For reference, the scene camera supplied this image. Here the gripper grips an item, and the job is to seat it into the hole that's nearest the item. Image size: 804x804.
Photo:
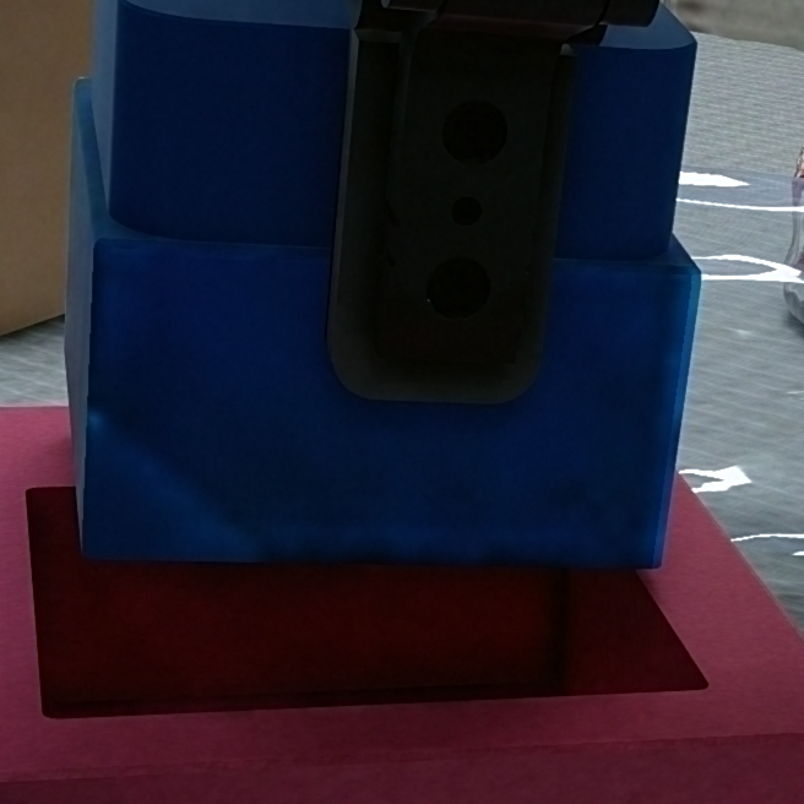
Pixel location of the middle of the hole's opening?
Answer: (342, 580)
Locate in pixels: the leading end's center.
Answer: (344, 450)
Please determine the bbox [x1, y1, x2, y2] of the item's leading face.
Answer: [63, 345, 664, 569]
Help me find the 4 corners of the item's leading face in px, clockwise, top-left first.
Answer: (63, 345), (553, 363), (664, 569), (81, 559)
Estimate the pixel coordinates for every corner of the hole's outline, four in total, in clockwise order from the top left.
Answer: (25, 487), (572, 474), (712, 689), (42, 719)
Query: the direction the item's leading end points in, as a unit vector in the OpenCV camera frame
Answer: [-0.12, 0.90, 0.41]
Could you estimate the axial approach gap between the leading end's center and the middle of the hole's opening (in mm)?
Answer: 6.8 mm
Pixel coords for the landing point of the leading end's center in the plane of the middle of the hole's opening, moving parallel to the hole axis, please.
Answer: (343, 503)
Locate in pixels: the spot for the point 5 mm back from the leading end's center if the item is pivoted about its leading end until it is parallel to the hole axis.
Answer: (345, 410)
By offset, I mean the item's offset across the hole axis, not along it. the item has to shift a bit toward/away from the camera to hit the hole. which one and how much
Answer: toward, 25.7 mm
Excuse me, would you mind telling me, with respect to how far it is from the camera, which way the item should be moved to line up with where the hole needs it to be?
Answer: Nearer the camera
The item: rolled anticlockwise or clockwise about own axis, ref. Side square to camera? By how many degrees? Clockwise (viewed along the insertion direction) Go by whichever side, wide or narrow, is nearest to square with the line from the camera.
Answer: anticlockwise, 9°
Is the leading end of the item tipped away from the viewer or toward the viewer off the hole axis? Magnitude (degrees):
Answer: away, 4°
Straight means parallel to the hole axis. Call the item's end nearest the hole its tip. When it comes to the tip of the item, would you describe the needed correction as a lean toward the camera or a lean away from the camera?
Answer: Toward
